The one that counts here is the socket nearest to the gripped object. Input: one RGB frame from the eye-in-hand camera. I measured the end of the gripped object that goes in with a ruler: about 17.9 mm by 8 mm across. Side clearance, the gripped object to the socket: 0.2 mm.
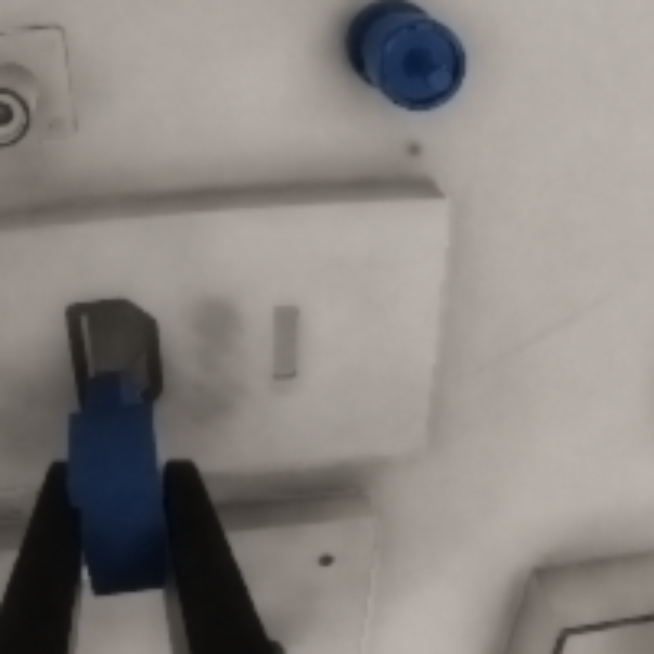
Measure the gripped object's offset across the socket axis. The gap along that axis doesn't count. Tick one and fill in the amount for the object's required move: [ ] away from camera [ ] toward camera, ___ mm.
Toward camera, 5.9 mm
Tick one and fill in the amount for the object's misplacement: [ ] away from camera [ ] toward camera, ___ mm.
Away from camera, 5.9 mm
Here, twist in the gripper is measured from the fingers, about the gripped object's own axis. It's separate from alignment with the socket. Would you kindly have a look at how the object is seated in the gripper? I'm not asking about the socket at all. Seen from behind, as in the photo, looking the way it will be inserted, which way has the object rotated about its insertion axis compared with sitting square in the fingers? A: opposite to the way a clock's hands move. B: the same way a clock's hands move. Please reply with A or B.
A
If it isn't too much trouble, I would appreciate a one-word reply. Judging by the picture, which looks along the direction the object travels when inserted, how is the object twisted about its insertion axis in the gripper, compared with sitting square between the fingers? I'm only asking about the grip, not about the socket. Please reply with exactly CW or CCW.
CCW
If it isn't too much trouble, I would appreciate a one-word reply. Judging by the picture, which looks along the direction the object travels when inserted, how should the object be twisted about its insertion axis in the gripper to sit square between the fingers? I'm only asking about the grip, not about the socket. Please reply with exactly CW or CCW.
CW
